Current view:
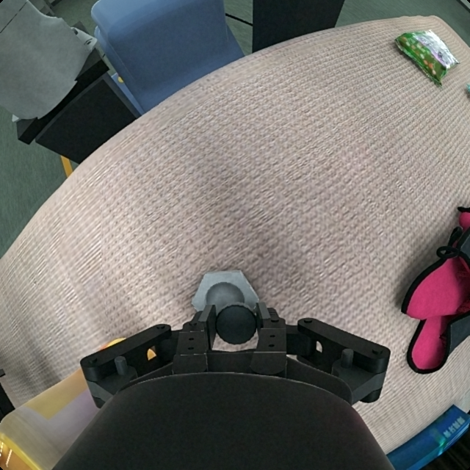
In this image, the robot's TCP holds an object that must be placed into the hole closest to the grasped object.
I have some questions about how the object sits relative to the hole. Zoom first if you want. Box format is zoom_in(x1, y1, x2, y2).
zoom_in(180, 250, 290, 360)
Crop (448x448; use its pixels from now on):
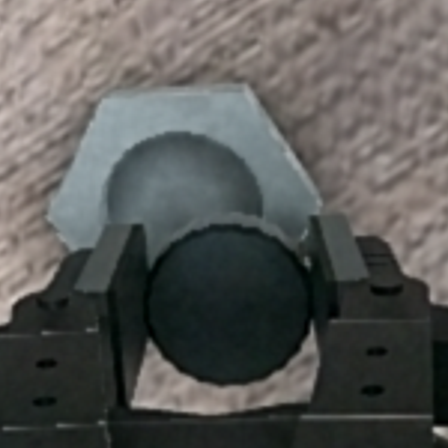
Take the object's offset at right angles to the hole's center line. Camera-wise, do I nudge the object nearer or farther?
nearer
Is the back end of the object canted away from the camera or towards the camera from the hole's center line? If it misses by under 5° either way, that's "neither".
Towards
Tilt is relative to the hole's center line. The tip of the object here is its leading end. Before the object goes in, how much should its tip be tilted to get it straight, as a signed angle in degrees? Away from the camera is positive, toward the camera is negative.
-6.9°
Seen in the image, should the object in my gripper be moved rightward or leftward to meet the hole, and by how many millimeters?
Leftward, 13 mm
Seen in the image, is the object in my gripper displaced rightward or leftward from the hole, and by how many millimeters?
Rightward, 13 mm
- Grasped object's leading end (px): (230, 291)
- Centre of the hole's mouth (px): (181, 212)
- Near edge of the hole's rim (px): (199, 133)
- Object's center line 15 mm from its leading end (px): (228, 308)
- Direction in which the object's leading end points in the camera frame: [0.03, 0.17, 0.99]
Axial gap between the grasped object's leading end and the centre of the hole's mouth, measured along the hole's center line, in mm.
Can't tell exactly when looking along the axis: about 12 to 32 mm. A side view would settle it.
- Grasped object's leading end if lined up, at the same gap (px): (173, 233)
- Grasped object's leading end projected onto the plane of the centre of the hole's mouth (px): (233, 266)
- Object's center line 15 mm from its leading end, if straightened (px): (227, 318)
